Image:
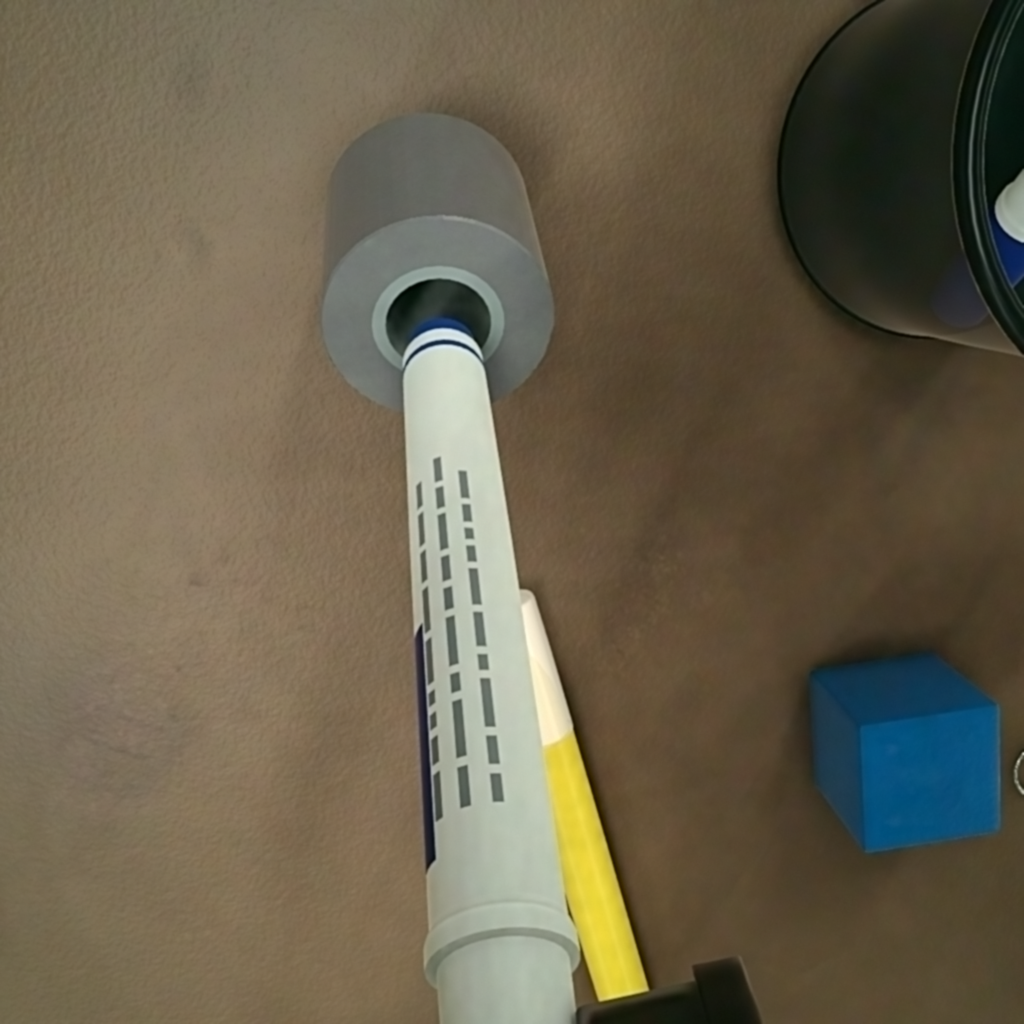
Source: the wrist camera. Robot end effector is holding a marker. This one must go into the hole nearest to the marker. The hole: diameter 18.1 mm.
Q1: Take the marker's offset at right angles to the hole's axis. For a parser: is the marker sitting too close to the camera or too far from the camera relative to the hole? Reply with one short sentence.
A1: It is too far from the camera.
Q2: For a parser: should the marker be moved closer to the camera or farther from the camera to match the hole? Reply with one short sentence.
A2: It should be moved closer to the camera.
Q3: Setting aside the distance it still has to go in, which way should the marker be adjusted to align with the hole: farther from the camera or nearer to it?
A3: Nearer
